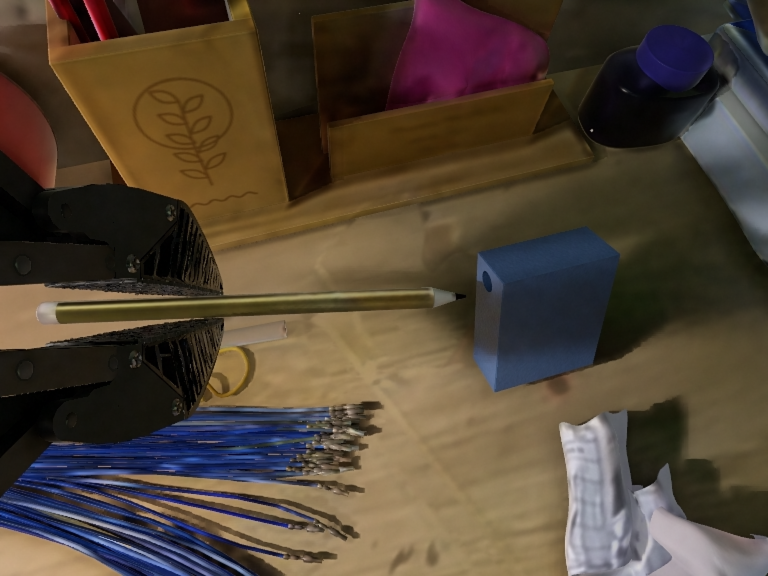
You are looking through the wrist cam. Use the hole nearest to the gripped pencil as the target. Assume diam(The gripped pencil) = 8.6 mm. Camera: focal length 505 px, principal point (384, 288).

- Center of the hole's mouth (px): (487, 281)
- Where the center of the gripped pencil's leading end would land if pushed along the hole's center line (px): (493, 289)

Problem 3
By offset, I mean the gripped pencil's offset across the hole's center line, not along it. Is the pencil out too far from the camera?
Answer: No

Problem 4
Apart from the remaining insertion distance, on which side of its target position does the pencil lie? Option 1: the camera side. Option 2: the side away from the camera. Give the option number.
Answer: 1

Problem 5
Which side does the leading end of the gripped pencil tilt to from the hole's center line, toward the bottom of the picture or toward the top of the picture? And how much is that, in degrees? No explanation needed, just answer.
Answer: Down, 12°
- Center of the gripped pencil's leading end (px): (466, 296)

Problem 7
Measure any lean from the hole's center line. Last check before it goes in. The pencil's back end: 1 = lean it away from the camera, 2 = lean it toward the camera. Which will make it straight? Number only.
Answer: 2

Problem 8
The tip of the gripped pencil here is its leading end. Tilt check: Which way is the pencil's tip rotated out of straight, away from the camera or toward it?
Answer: The tip is rotated 3° toward the camera.

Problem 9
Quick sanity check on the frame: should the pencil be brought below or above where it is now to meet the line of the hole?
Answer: Above
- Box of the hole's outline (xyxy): [482, 270, 492, 292]
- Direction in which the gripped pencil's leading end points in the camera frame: [0.99, -0.04, 0.11]
